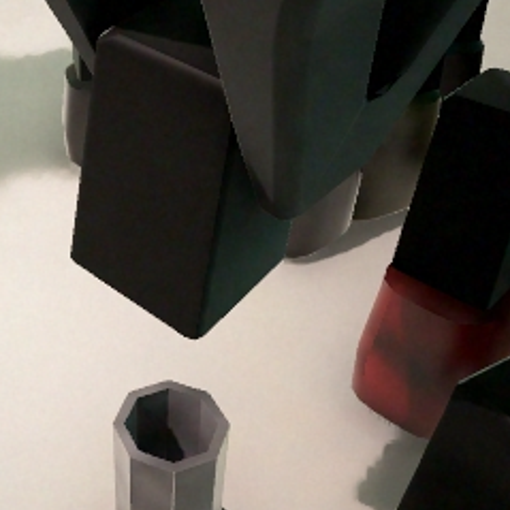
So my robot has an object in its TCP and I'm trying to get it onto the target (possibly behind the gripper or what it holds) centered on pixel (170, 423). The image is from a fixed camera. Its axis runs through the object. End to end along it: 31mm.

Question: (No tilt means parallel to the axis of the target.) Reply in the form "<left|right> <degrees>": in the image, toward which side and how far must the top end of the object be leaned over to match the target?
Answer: left 5

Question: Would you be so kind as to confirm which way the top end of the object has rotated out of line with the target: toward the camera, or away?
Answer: Toward

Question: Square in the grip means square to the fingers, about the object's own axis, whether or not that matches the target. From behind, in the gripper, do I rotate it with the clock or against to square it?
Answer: with

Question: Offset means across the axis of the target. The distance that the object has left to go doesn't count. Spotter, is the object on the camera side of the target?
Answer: No
